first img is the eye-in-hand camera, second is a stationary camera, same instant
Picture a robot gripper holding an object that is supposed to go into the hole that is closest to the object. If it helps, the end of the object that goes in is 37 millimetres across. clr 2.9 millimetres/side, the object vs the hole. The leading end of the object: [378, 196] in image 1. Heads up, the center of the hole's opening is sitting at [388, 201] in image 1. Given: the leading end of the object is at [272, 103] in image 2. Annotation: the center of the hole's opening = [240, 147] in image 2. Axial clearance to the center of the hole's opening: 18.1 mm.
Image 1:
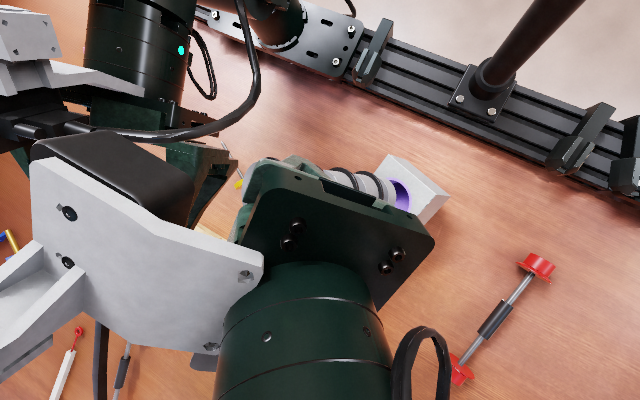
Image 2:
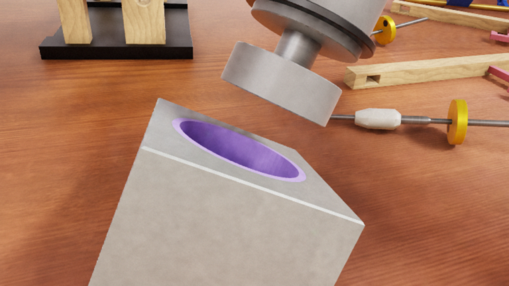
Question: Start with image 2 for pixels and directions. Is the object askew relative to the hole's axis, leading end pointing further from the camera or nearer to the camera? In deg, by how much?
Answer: 4° nearer

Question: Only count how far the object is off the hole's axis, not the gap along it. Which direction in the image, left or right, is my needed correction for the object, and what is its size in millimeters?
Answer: Left, 3.8 mm

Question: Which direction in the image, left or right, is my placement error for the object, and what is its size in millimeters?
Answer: Right, 3.8 mm

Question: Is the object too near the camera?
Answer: Yes
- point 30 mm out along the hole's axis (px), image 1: [372, 200]
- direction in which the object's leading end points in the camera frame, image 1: [0.71, 0.01, 0.70]
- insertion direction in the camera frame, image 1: [0.66, 0.03, 0.75]
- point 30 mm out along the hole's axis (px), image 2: [276, 63]
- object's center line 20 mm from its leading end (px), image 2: [299, 45]
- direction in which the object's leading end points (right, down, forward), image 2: [-0.43, 0.90, 0.12]
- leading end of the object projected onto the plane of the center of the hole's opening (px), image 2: [250, 153]
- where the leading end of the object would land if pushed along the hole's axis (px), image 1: [387, 197]

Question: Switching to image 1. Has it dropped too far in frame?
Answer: No
